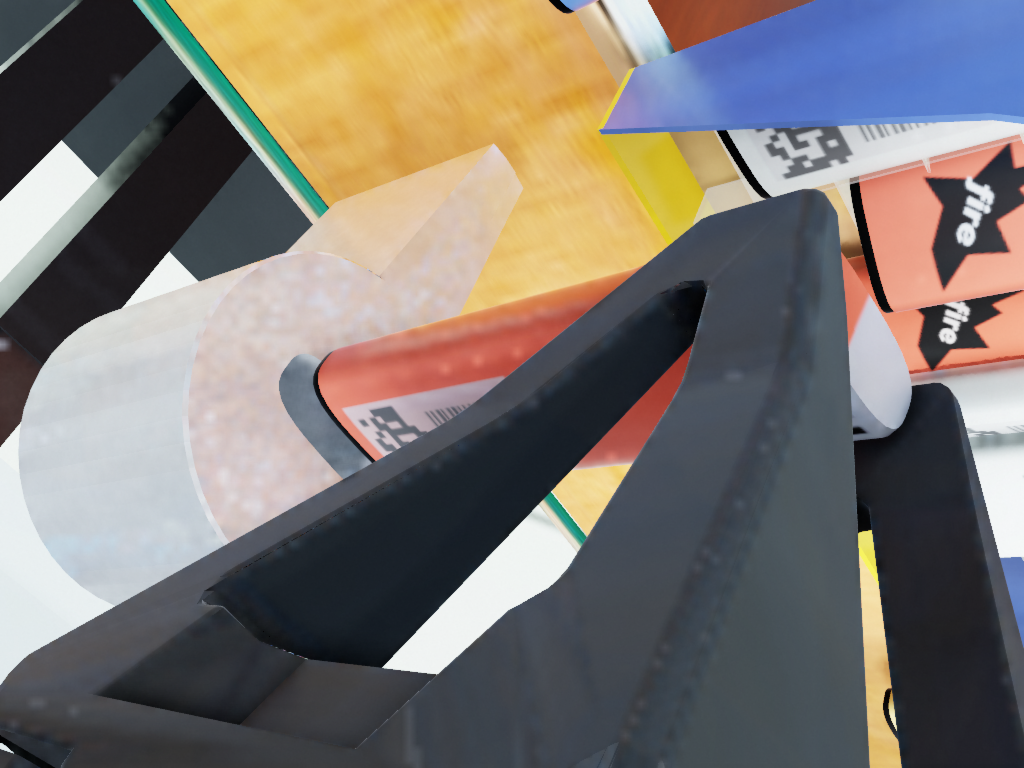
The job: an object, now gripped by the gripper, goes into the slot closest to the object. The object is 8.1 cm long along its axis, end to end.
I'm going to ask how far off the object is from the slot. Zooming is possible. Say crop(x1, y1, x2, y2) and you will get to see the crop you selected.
crop(240, 210, 660, 630)
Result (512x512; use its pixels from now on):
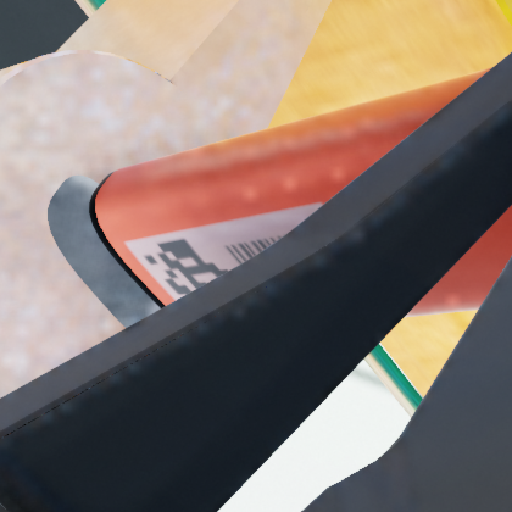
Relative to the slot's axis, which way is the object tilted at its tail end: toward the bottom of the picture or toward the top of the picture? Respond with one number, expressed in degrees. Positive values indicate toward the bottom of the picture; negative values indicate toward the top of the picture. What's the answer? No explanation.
0
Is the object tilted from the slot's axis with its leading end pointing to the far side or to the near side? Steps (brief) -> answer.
If it were straight, the object would be seen about 44° from end-on
It's seen about 36° from end-on
Its tail end leans 44 - 36 = 8° to the near side, so its leading end points to the far side
Answer: far side
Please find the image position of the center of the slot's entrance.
[120, 263]
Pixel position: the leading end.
[163, 255]
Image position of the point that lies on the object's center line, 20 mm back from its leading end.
[267, 236]
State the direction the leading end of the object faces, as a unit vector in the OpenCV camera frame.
[-0.67, 0.13, 0.73]
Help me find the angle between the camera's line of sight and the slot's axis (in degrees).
42°
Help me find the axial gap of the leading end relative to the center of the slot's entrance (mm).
7.2 mm
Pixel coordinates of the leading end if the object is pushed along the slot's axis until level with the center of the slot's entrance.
[124, 262]
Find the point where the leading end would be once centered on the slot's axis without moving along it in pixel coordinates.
[159, 255]
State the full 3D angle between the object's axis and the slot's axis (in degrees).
8°
